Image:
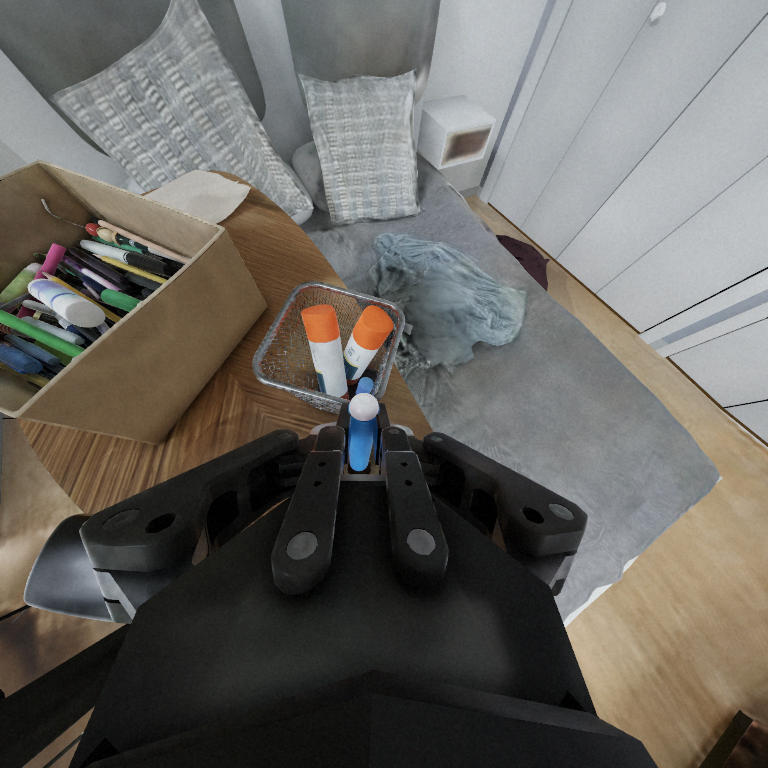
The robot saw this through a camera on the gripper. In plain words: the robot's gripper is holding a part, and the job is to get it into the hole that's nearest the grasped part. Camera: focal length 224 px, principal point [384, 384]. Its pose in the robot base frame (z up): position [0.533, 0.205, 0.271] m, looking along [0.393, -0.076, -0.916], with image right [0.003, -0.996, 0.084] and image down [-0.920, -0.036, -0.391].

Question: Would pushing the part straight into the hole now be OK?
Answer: No. Swing the part's rear end 2° left and 14° down in the image, pivoting on its bottom. Shift the part 4.7 mm down in the image. Then slide it straight in.
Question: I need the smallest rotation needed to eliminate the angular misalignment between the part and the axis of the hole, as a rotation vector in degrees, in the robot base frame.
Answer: [-2, -14, 0]
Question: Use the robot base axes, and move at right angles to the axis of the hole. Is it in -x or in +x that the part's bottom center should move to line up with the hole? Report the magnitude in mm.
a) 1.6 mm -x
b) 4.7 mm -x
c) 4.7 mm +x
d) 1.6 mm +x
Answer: b
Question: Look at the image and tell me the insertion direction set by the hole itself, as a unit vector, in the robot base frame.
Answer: [0.00, 0.00, -1.00]
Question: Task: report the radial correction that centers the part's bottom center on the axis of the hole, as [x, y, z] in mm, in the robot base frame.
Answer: [-4.7, -0.1, 0.0]
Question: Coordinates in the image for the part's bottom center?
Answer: [359, 461]
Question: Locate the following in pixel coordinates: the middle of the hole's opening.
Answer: [358, 467]
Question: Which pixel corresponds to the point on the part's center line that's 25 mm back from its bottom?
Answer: [359, 452]
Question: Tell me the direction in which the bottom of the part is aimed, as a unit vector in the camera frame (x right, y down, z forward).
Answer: [-0.12, 0.60, 0.79]
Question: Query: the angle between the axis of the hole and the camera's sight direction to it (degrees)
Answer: 3
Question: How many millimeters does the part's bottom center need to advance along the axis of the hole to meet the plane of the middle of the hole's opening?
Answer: Hard to tell when looking along the axis: about 0 to 14 mm. A look from the side would help.
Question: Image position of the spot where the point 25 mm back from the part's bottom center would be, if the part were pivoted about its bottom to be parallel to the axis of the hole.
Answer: [358, 459]
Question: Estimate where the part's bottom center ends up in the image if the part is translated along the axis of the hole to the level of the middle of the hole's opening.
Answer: [359, 461]
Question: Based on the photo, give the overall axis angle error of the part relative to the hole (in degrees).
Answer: 14
